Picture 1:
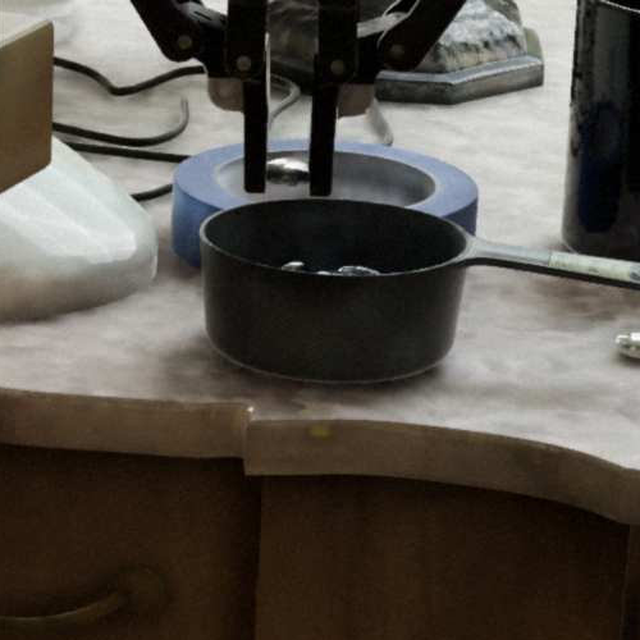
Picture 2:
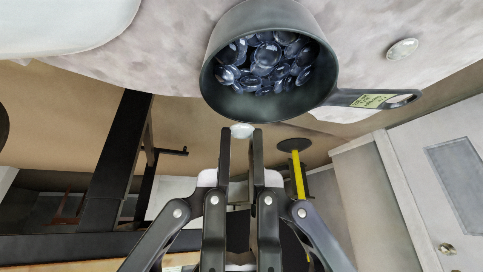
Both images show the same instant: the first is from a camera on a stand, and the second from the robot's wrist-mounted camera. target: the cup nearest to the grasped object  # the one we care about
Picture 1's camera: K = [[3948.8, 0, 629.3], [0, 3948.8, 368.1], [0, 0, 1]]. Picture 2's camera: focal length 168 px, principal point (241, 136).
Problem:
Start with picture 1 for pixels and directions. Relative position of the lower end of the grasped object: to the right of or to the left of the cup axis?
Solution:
left
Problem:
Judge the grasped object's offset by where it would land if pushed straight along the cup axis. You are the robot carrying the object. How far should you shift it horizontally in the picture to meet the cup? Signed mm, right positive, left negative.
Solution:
+16 mm
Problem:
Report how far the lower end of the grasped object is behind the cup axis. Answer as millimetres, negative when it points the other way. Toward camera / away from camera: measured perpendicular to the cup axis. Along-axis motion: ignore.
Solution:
-12
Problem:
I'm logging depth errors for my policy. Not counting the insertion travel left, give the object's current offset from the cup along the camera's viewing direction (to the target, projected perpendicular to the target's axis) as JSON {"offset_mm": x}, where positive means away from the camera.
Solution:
{"offset_mm": -12}
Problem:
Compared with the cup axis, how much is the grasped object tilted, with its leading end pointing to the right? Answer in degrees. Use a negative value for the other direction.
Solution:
1
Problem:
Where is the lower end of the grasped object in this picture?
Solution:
(289, 184)
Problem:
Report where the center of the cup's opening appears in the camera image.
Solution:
(335, 236)
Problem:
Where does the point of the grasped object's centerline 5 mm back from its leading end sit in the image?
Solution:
(290, 168)
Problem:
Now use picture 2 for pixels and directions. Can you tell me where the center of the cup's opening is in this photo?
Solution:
(265, 92)
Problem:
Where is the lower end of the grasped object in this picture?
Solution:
(241, 126)
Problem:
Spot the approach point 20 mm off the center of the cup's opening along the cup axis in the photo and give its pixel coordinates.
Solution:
(268, 117)
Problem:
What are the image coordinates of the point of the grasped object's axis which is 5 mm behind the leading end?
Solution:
(241, 132)
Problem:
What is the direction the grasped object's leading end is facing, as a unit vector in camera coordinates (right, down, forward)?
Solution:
[0.00, -0.90, 0.43]
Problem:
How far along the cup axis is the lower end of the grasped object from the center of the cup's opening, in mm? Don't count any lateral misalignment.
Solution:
20 mm
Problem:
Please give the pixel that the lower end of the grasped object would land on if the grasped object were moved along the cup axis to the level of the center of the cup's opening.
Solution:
(241, 102)
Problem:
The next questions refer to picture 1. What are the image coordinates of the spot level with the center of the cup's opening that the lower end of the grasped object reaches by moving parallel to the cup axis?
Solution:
(286, 243)
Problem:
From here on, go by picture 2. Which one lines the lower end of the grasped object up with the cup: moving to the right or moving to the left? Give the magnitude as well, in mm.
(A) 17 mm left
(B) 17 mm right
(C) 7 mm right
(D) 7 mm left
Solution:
B
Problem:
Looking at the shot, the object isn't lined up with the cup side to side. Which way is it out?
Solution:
Left
